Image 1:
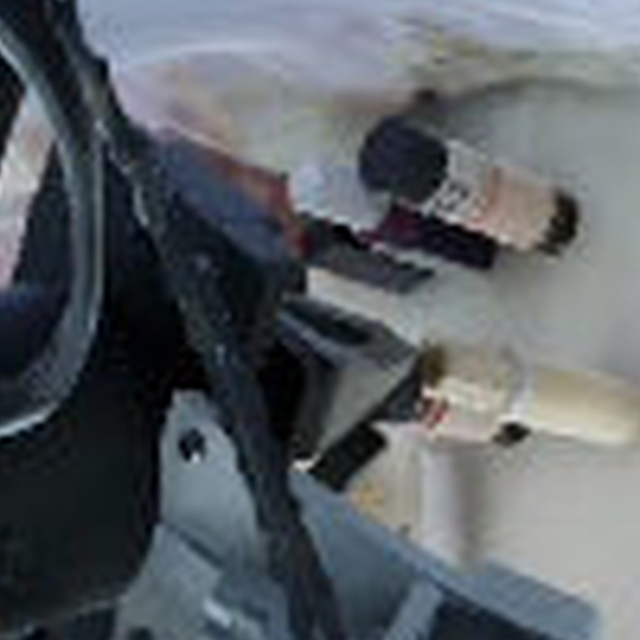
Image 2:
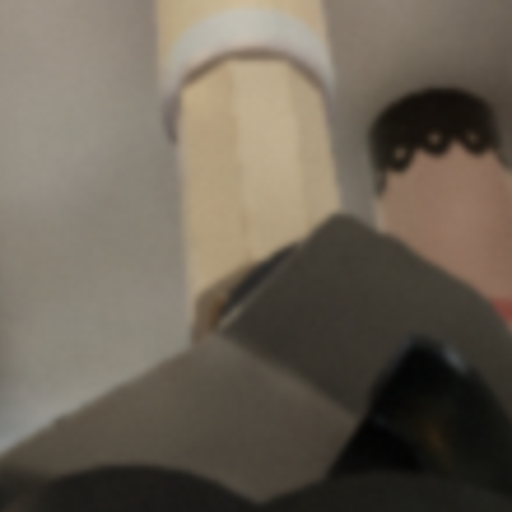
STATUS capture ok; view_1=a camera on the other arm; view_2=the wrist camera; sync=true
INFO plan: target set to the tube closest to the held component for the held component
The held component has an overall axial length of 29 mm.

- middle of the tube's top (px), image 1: x=429, y=364
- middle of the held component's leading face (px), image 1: x=405, y=385
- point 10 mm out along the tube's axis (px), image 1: x=401, y=357
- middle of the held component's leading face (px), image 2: x=319, y=314
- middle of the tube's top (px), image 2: x=273, y=319
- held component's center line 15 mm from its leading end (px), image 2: x=382, y=459
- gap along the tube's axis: 4.6 mm
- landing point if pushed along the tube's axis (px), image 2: x=313, y=271
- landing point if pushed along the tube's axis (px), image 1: x=418, y=388
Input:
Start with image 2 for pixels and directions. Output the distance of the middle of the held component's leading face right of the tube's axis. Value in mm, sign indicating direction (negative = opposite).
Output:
3.9
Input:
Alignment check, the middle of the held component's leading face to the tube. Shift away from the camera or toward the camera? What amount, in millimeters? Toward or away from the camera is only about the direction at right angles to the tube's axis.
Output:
away, 4.9 mm
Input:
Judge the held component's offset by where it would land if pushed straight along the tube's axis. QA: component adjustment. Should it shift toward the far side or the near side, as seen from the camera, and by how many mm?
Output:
Far side, 4.9 mm
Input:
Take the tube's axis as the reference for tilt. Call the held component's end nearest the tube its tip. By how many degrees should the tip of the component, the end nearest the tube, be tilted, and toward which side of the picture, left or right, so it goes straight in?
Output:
12° to the right
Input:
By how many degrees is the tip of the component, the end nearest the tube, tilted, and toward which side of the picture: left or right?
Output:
12° to the left
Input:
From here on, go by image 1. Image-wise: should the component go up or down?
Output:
Up
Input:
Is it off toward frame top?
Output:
No
